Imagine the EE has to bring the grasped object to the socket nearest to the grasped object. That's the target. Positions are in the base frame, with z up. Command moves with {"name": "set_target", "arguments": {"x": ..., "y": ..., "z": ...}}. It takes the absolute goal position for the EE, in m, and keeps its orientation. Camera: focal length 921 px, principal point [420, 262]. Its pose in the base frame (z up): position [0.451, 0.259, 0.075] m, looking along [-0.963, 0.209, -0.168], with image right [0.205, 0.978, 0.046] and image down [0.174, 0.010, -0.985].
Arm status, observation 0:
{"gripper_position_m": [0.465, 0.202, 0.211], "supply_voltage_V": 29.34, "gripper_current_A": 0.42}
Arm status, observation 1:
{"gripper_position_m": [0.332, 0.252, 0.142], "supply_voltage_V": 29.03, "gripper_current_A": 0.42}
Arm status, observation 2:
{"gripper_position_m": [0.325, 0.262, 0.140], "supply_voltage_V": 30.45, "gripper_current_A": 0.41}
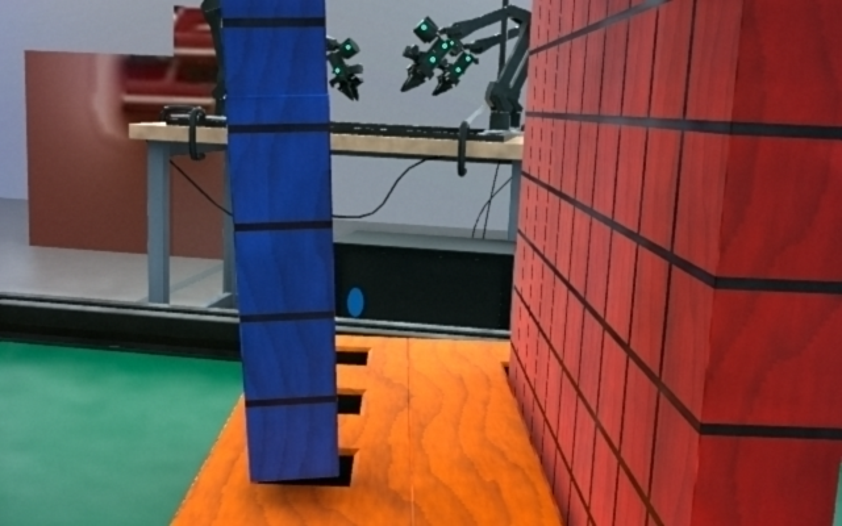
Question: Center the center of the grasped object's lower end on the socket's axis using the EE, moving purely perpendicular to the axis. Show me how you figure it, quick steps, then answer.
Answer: Now at [0.325, 0.262, 0.140]
Move by [-0.008, 0.003, 0.000]
x: 0.325 - 0.008 = 0.317
y: 0.262 + 0.003 = 0.265
z: 0.140 + 0.000 = 0.140
Answer: {"name": "set_target", "arguments": {"x": 0.317, "y": 0.265, "z": 0.140}}
